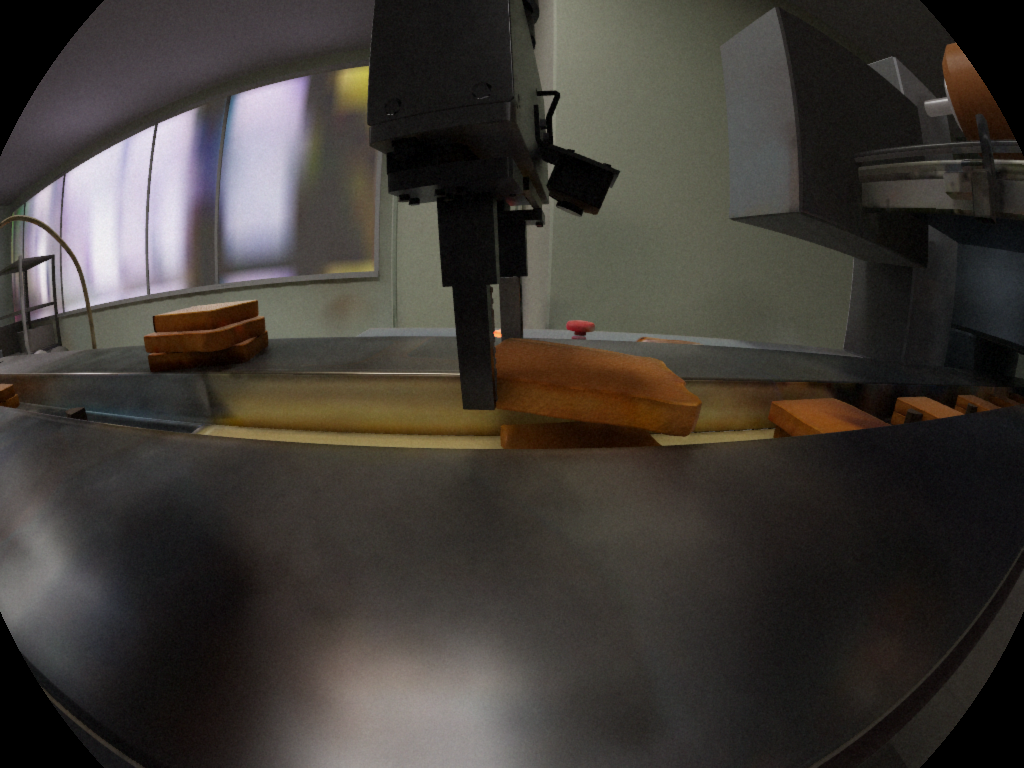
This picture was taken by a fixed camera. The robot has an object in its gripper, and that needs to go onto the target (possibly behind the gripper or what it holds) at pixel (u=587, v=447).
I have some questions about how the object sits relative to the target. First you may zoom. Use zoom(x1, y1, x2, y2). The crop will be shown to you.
zoom(390, 220, 750, 580)
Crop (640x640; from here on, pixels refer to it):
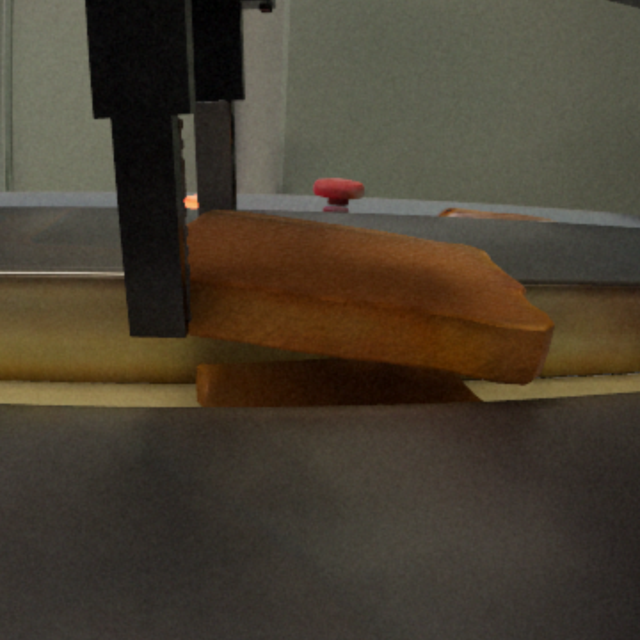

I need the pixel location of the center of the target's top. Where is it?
[351, 403]

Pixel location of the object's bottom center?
[344, 305]

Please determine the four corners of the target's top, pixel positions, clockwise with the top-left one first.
[191, 358], [437, 352], [541, 453], [216, 479]

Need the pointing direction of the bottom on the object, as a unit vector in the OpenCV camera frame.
[-0.09, 0.94, 0.32]

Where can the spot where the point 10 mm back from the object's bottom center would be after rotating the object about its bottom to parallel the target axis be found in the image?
[347, 268]

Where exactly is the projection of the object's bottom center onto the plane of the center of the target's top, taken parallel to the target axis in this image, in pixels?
[334, 403]

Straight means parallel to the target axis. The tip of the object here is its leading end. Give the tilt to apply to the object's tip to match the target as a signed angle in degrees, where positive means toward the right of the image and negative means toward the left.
+4°

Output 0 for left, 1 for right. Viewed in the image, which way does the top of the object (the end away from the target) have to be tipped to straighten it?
0

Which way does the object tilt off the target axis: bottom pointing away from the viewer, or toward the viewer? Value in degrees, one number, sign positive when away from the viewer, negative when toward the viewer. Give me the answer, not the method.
0

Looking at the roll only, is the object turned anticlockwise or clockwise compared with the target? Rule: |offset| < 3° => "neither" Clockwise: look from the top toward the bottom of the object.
Clockwise

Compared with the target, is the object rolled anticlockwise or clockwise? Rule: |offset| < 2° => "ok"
Clockwise

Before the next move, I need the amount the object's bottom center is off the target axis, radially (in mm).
4.9 mm
